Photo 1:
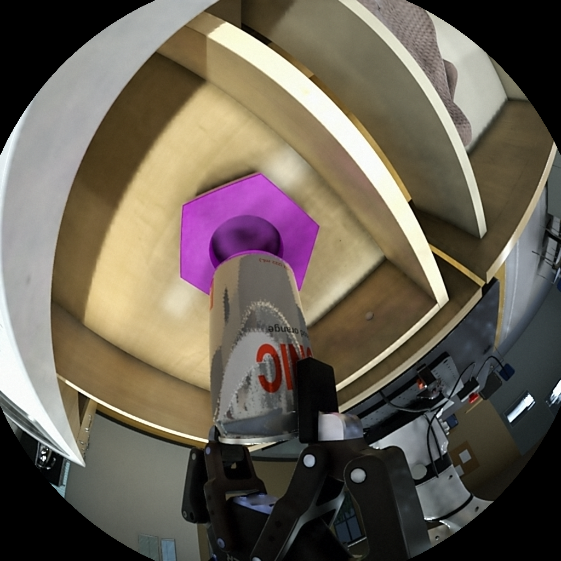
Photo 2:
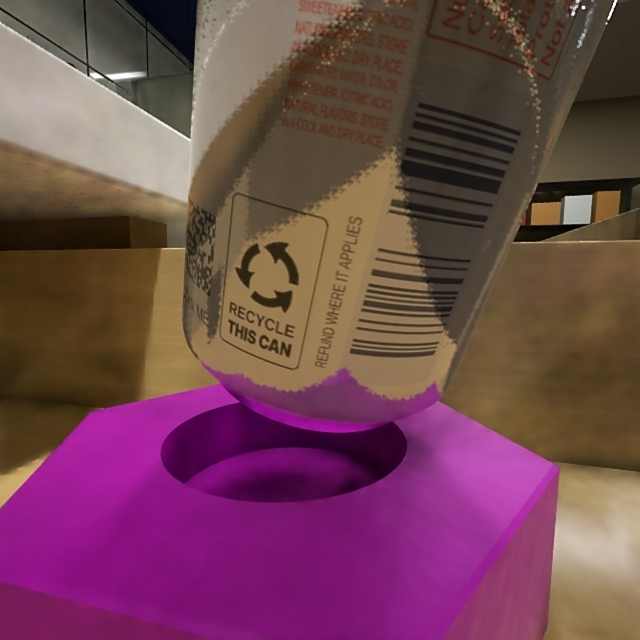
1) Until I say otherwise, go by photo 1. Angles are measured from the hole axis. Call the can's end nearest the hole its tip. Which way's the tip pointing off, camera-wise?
Toward the camera.
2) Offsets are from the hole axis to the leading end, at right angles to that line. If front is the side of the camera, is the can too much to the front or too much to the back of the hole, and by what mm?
Too much to the back, 8.1 mm.
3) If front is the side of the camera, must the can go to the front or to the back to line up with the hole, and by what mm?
To the front, 8.1 mm.
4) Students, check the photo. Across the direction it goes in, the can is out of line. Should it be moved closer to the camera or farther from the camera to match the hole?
Closer
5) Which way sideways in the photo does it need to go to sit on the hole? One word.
left
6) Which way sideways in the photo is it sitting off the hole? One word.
right
